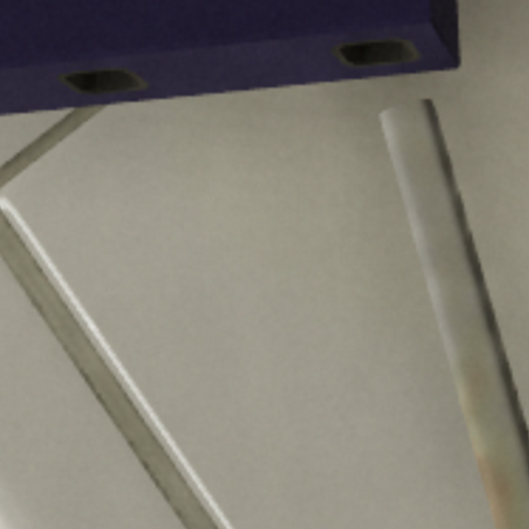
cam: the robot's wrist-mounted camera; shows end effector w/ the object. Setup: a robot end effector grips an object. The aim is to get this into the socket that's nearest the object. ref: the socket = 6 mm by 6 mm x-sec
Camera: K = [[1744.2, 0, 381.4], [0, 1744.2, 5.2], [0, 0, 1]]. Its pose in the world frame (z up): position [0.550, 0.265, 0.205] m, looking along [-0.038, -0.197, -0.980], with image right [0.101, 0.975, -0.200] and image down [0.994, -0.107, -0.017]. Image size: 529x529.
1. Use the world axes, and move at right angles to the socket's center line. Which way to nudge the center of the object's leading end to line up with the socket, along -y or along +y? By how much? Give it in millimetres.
2.2 mm -y

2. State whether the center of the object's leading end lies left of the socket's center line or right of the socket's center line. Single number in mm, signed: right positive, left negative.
2.6

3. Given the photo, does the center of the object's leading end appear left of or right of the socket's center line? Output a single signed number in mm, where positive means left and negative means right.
-2.6

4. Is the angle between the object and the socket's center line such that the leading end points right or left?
left

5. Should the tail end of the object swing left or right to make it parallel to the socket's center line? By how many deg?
13° left

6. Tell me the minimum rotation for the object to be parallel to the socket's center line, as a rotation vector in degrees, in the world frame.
[4, 3, -13]

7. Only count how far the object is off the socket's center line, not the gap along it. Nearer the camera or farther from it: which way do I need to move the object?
Nearer the camera.

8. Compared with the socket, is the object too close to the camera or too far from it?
Too far

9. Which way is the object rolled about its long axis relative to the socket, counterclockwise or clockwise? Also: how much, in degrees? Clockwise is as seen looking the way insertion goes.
2° clockwise

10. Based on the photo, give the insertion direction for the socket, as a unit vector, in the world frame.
[-0.95, 0.00, -0.31]

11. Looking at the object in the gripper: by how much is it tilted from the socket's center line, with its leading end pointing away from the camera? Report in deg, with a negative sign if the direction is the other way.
5

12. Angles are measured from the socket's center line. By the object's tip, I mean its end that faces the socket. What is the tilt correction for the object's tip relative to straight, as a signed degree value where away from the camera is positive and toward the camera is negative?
-5°
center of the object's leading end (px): (408, 113)
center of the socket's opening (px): (376, 52)
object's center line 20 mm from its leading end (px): (469, 327)
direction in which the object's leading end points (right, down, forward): [-0.25, -0.88, 0.41]
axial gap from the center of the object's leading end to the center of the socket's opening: 5.1 mm
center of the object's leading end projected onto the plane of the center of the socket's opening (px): (405, 58)
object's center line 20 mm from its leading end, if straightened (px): (417, 339)
